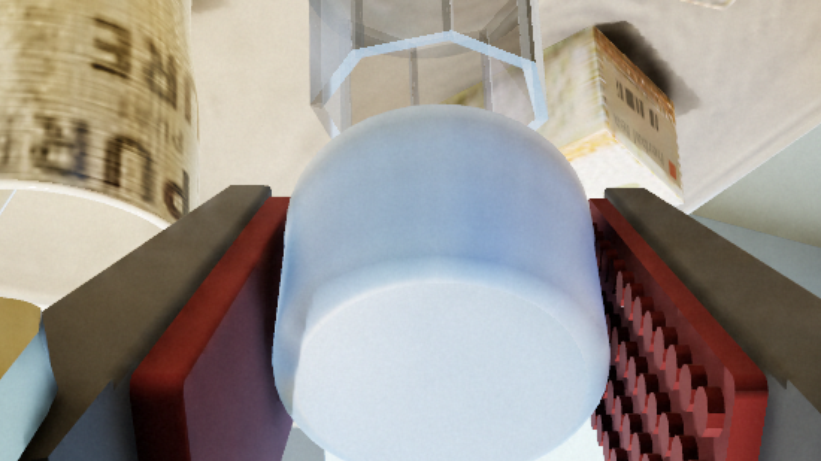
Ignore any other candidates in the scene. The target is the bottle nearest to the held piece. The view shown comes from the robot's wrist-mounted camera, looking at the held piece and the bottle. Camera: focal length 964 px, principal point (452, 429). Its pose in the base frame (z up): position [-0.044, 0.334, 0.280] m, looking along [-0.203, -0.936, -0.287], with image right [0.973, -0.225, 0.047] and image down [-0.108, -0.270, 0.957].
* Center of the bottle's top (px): (431, 112)
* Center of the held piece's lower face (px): (439, 233)
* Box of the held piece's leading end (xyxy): [287, 98, 590, 339]
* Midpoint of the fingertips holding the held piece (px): (438, 295)
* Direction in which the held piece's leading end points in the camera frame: [-0.02, -0.77, 0.64]
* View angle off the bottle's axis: 55.1 deg
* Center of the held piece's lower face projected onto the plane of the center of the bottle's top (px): (433, 110)

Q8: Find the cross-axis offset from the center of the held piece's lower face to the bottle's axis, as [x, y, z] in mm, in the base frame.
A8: [-0.3, -0.3, 0.0]

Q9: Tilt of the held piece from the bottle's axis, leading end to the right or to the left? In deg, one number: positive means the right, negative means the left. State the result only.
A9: 1.1

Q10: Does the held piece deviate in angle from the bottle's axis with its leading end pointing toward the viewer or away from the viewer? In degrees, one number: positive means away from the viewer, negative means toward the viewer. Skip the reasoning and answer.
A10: 22.9

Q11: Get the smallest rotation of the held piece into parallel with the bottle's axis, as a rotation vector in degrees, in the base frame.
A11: [23, -4, 0]

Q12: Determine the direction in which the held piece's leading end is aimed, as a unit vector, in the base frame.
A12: [-0.07, -0.38, -0.92]

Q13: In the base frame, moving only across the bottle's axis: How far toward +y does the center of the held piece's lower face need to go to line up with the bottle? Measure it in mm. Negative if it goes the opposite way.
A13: -0.3

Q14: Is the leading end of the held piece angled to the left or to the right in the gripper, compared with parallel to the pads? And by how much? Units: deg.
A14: 0.1 deg left
